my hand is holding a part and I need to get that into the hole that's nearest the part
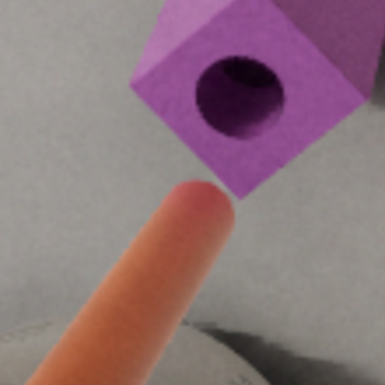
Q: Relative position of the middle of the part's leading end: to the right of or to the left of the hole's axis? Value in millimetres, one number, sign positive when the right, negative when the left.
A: -0.2

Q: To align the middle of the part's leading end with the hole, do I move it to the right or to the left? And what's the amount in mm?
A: Right, 0.2 mm

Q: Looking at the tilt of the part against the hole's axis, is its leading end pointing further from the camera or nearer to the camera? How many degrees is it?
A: Further, 14 degrees

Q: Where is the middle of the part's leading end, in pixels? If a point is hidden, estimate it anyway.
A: (198, 216)

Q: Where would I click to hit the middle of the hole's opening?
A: (240, 97)

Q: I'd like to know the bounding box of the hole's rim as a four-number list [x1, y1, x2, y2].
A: [195, 56, 285, 139]

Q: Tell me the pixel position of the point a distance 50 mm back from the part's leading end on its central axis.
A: (116, 340)

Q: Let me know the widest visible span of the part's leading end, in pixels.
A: 76 px

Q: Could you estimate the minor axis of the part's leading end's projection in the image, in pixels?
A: 72 px

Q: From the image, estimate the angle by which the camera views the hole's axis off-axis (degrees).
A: 26 degrees

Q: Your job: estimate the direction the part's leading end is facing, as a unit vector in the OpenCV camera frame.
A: [0.22, -0.11, 0.97]

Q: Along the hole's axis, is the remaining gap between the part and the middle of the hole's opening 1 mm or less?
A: No

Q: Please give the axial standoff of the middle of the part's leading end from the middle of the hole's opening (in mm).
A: 31.2 mm

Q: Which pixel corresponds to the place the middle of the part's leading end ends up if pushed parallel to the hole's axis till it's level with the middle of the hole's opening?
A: (238, 95)
